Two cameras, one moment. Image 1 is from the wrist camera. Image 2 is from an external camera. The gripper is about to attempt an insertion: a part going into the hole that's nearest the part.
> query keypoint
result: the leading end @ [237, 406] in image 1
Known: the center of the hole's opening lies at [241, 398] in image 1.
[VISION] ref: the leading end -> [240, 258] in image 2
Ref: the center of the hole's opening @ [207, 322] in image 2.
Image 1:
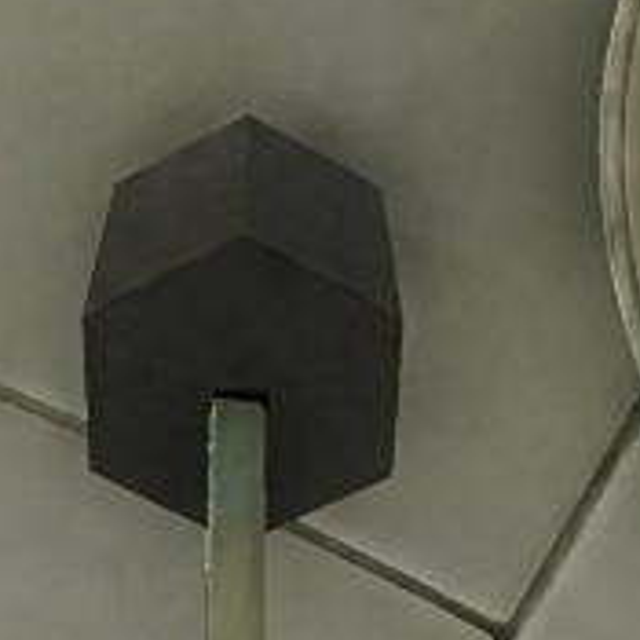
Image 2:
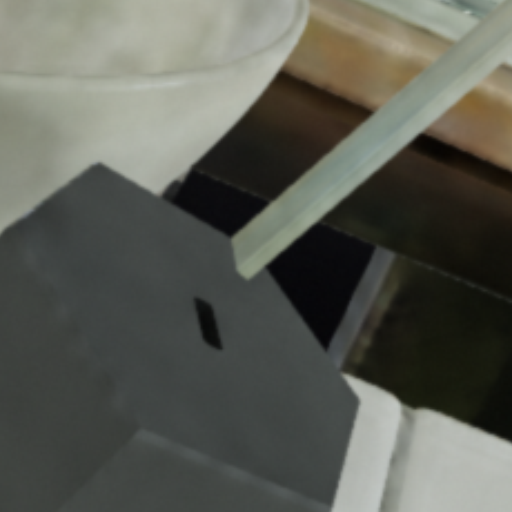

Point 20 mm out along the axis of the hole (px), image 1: [238, 494]
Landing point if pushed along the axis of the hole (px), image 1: [238, 378]
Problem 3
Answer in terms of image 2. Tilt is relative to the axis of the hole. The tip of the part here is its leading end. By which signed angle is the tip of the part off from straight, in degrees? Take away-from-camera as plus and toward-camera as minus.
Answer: -4°
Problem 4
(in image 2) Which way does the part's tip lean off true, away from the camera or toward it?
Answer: Toward
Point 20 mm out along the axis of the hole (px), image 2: [382, 147]
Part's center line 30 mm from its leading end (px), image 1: [235, 597]
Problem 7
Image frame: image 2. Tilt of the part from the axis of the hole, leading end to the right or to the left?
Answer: Left
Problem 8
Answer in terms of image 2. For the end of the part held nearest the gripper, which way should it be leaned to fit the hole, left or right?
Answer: left
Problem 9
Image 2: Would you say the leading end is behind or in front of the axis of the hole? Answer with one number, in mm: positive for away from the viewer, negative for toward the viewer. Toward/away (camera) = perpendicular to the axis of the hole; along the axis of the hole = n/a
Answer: -1.6
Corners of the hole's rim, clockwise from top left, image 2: [192, 294], [211, 304], [223, 351], [203, 342]
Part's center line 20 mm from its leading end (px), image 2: [442, 83]
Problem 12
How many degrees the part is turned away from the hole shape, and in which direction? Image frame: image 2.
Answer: 8° clockwise
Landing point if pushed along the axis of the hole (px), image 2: [185, 313]
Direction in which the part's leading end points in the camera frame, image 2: [-0.74, 0.62, 0.26]
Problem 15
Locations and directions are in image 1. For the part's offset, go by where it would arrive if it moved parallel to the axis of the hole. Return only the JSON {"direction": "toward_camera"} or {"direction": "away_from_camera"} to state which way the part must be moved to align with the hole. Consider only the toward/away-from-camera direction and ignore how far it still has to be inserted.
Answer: {"direction": "away_from_camera"}
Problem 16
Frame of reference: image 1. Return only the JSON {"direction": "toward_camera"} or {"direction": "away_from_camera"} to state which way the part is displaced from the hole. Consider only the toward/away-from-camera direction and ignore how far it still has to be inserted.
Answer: {"direction": "toward_camera"}
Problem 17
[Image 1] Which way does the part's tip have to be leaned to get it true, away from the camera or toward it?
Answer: Away
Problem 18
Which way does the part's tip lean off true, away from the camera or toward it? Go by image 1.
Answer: Toward
